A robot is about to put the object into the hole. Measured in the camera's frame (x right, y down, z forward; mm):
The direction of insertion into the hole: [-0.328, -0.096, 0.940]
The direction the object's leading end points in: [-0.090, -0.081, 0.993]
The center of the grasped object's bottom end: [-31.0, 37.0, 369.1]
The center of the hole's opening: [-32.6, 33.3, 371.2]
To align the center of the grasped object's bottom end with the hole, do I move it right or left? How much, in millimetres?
Left, 0.8 mm
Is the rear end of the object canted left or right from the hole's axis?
Left
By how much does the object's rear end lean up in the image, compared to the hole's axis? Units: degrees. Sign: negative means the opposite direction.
1
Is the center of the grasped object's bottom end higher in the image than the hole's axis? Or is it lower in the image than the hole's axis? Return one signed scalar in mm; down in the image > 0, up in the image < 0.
3.5
